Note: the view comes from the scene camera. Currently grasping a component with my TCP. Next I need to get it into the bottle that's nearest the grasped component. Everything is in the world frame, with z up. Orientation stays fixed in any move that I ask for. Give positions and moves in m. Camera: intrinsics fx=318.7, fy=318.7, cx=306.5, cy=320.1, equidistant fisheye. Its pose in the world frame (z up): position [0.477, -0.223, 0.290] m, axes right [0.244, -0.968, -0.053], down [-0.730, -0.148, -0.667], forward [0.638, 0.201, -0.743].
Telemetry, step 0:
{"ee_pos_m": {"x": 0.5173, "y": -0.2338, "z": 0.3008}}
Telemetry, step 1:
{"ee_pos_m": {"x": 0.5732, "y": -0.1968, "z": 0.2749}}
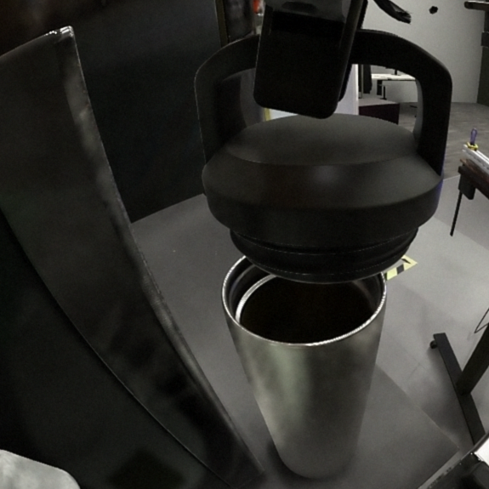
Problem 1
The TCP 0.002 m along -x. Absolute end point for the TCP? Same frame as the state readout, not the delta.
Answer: {"x": 0.5712, "y": -0.1968, "z": 0.2749}
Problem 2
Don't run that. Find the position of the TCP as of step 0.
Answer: {"x": 0.5173, "y": -0.2338, "z": 0.3008}
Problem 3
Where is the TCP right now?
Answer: {"x": 0.5732, "y": -0.1968, "z": 0.2749}
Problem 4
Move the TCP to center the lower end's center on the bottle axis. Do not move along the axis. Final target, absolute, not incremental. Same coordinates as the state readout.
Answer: {"x": 0.5778, "y": -0.1862, "z": 0.2749}
